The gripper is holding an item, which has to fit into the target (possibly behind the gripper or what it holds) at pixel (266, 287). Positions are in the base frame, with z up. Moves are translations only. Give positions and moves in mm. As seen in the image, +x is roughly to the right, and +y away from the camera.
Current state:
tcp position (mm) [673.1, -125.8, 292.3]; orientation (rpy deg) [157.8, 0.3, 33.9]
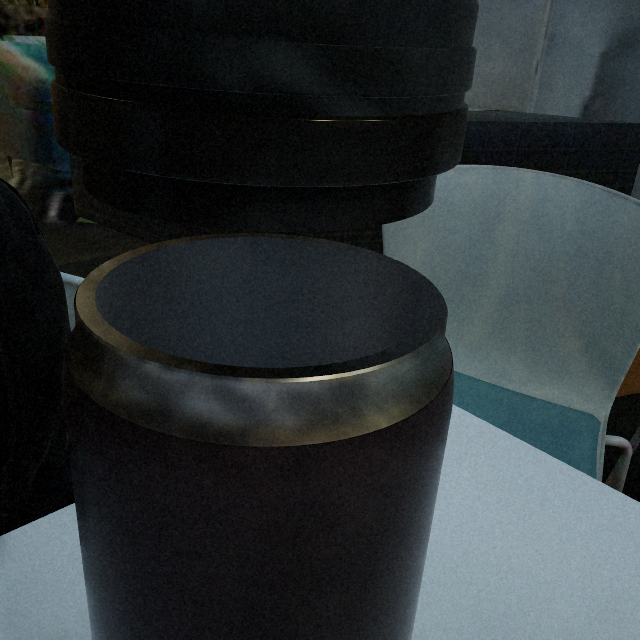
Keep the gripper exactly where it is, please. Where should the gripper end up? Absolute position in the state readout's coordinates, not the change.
[673.1, -125.8, 292.3]
